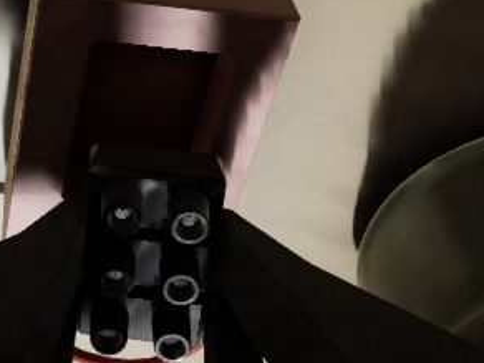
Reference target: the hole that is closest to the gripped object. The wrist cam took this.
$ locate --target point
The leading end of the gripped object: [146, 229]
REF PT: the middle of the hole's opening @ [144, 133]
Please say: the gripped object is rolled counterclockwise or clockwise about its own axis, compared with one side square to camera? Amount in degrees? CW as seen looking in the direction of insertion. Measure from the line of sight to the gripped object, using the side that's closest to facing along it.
clockwise, 7.3°
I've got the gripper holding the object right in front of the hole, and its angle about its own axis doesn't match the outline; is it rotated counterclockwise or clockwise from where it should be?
It's rotated 4.4° counterclockwise from where it should be.
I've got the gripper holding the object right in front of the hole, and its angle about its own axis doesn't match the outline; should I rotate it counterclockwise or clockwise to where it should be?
Rotate it 4.4° clockwise.
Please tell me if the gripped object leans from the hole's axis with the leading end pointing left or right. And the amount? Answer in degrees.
right, 3.3°
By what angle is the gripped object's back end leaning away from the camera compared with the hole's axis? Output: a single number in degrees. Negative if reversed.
-14.4
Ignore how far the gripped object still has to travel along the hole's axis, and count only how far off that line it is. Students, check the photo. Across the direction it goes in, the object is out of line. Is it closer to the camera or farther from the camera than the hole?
Farther
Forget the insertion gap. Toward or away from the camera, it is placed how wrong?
Too far away from the camera
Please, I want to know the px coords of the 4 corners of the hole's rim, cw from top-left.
[90, 39], [238, 55], [190, 214], [59, 202]
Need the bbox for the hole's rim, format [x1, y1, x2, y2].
[59, 39, 238, 214]
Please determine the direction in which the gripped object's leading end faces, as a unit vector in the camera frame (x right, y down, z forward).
[0.08, -0.35, 0.93]
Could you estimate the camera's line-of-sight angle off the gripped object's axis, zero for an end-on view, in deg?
30.7°
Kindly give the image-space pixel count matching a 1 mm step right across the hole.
6.2
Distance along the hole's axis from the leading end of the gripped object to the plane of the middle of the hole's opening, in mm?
5.8 mm
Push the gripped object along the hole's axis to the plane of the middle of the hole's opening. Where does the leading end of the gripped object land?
[143, 205]
